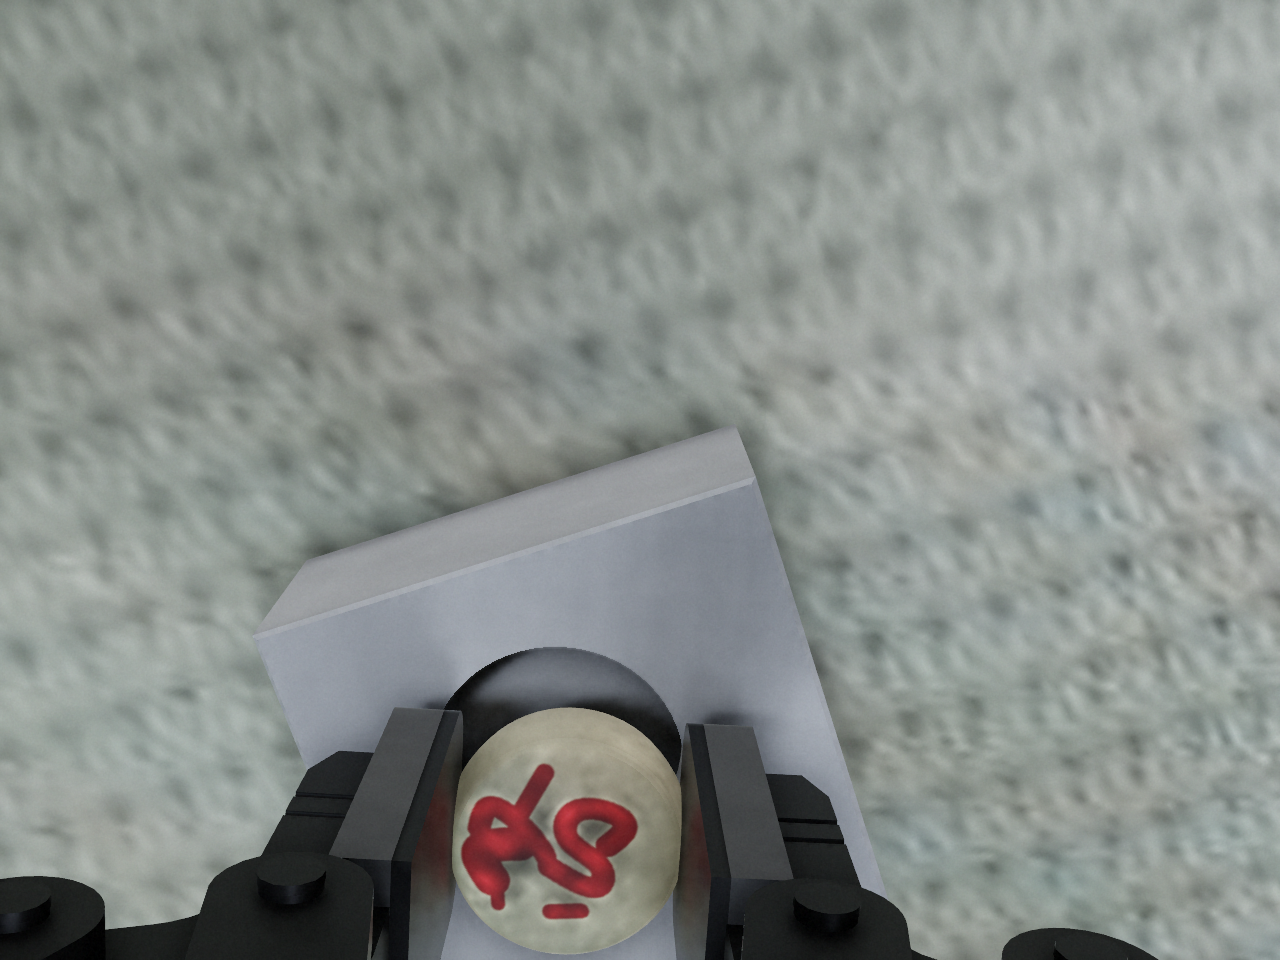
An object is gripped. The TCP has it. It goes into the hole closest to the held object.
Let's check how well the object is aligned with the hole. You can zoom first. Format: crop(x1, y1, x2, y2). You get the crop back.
crop(290, 490, 760, 960)
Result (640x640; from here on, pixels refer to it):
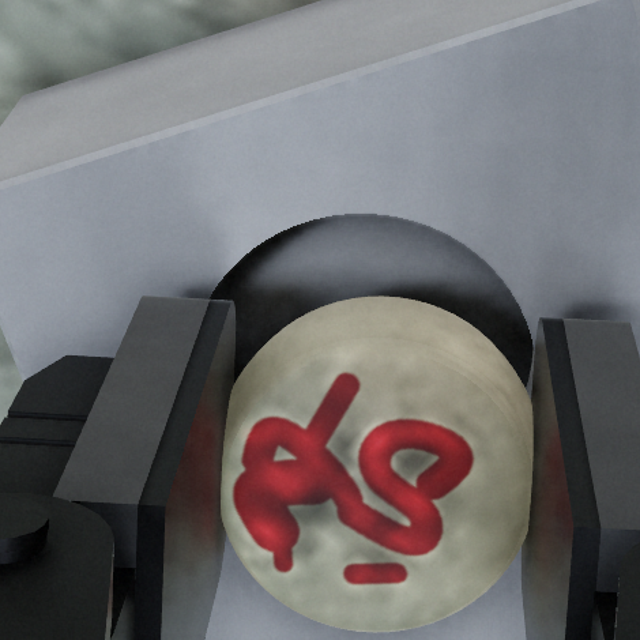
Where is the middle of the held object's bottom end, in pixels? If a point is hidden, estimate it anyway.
(380, 431)
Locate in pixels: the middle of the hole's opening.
(362, 378)
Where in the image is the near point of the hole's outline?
(376, 214)
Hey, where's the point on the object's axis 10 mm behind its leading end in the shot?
(376, 489)
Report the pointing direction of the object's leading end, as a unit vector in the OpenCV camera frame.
[-0.02, -0.22, 0.98]
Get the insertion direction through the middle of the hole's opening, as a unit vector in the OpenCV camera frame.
[-0.01, -0.23, 0.97]
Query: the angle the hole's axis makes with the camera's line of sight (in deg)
24 degrees
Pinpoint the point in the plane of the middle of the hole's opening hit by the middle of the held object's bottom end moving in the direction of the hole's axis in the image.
(380, 430)
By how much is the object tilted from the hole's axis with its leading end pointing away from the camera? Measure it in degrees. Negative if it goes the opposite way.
1
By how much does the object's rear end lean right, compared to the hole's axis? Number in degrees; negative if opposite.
0
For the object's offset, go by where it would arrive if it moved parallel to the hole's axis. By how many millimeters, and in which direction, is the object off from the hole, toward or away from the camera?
4.3 mm away from the camera
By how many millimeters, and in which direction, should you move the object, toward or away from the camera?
4.3 mm toward the camera
